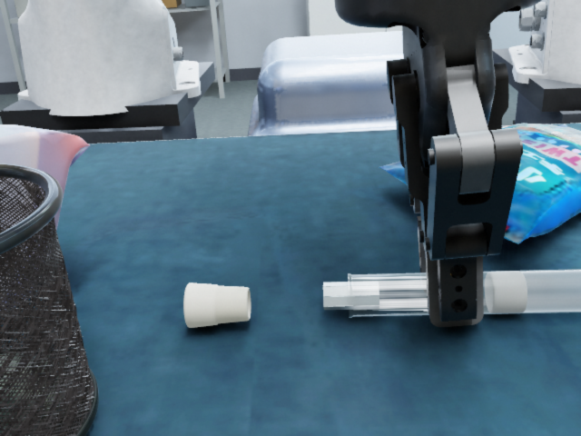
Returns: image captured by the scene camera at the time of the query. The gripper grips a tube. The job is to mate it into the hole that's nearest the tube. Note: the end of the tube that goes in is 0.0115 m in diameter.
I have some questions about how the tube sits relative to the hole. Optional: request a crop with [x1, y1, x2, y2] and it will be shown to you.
[190, 176, 450, 436]
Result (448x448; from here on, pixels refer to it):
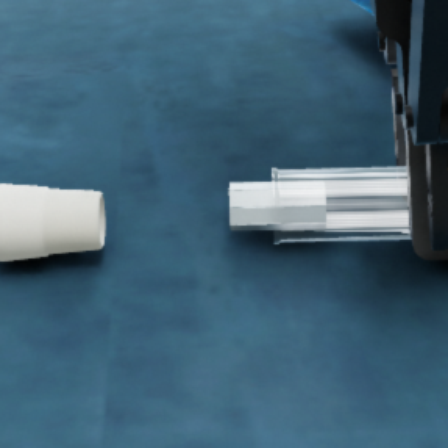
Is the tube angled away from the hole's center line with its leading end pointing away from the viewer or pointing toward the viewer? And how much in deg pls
Away, 2°
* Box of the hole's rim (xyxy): [98, 194, 105, 245]
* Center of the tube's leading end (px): (230, 206)
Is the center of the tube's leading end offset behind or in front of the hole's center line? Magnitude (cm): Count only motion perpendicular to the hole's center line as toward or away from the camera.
Hard to tell from this view: somewhere between 0.20 cm in front and 1.20 cm behind. A closer look or another angle would help.
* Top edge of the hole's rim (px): (101, 194)
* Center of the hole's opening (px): (102, 220)
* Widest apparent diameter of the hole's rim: 51 px
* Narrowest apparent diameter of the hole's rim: 6 px
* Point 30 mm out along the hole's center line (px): (219, 217)
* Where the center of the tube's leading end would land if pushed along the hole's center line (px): (105, 209)
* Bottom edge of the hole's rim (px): (102, 246)
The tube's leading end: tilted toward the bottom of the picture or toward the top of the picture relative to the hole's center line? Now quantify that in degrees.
0°
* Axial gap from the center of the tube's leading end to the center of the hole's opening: 3.26 cm
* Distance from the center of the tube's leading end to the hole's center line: 0.74 cm
